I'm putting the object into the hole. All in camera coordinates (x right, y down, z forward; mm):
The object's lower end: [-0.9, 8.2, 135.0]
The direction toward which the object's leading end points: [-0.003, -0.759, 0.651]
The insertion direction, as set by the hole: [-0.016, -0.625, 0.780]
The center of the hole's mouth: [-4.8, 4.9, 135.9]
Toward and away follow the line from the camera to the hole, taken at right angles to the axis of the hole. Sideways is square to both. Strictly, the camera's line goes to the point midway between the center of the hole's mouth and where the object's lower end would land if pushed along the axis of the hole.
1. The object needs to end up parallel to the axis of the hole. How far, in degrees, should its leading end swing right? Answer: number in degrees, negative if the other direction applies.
-1
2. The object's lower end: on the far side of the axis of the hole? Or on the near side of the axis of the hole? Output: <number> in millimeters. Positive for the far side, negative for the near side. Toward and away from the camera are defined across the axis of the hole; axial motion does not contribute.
+2
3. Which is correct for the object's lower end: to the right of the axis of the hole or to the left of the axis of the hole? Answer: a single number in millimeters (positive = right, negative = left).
+4
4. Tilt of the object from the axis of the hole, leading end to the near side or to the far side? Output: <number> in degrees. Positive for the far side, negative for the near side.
-11
